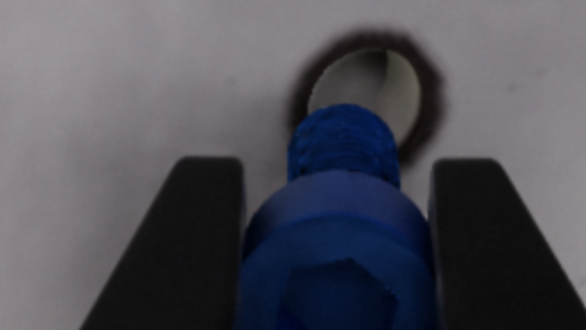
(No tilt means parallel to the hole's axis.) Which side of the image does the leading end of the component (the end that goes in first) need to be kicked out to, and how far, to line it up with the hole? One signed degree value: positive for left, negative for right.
15°
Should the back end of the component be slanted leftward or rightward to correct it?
It should be slanted rightward.
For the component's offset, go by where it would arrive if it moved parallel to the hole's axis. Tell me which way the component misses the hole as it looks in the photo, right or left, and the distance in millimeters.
Left, 3.9 millimeters
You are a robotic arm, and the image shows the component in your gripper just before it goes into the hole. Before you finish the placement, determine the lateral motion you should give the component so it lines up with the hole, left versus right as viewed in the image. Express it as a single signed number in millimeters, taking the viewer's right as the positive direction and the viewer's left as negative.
+3.9 mm
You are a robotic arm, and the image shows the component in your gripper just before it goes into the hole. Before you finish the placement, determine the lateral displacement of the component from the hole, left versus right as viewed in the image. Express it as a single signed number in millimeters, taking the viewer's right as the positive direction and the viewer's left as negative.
-3.9 mm
